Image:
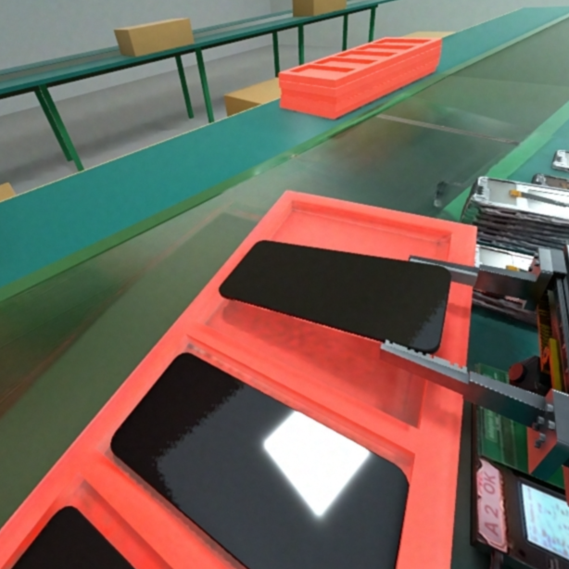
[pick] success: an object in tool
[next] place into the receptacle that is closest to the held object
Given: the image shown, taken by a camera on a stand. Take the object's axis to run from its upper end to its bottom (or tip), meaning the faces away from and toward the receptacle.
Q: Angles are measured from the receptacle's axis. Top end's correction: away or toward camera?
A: toward

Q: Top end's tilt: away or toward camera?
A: away

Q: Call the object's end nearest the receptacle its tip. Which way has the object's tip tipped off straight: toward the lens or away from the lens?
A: Toward the lens, by 3°.

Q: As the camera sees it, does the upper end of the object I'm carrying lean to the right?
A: No

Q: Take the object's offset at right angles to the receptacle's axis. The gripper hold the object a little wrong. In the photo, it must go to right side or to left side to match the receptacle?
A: Left side

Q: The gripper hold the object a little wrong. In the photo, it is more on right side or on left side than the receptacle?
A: Right side

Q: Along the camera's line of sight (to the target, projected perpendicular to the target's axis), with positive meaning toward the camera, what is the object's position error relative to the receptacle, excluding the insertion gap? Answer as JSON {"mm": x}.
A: {"mm": -15.6}

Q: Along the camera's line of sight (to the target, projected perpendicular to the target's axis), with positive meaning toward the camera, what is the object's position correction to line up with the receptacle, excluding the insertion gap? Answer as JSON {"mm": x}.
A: {"mm": 15.6}

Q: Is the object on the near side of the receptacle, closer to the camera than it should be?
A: No
